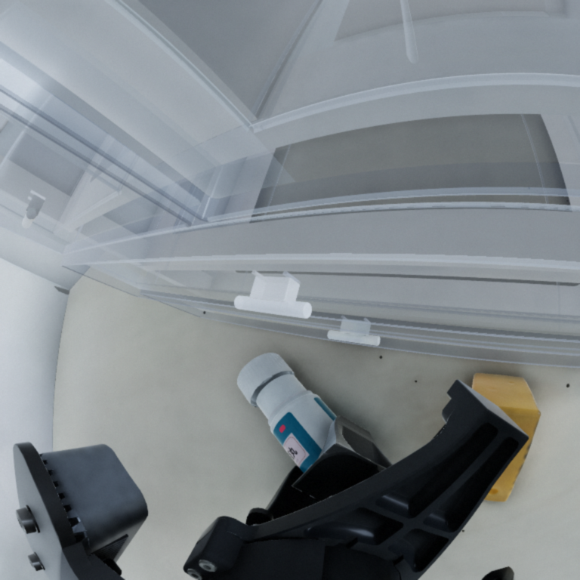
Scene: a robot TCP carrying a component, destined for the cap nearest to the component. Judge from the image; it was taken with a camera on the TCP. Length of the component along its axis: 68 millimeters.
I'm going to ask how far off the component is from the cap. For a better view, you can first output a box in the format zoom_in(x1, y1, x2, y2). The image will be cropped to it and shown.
zoom_in(230, 370, 340, 480)
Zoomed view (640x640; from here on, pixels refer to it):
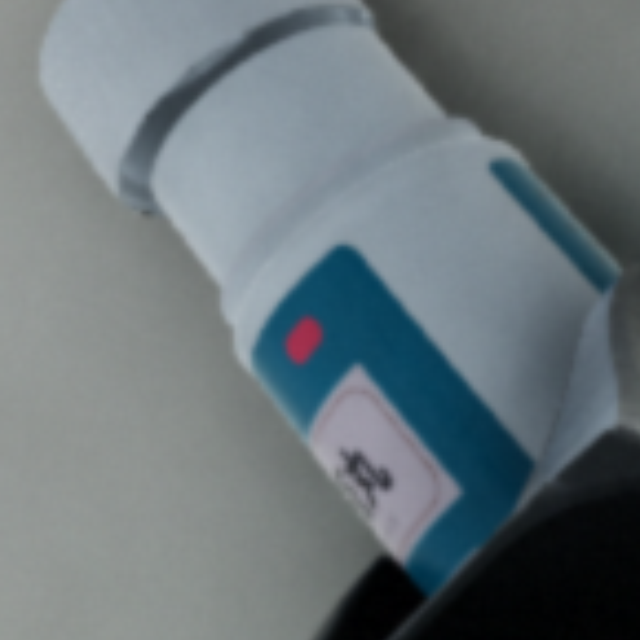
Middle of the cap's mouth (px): (251, 114)
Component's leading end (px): (270, 122)
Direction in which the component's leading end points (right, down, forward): [-0.57, -0.52, 0.63]
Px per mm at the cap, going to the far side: 3.9
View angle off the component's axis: 63.7°
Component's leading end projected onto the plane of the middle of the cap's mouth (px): (255, 104)
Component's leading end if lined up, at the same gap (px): (266, 133)
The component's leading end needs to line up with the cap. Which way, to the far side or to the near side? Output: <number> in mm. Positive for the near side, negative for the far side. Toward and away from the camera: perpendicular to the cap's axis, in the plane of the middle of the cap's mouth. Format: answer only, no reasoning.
-1.4
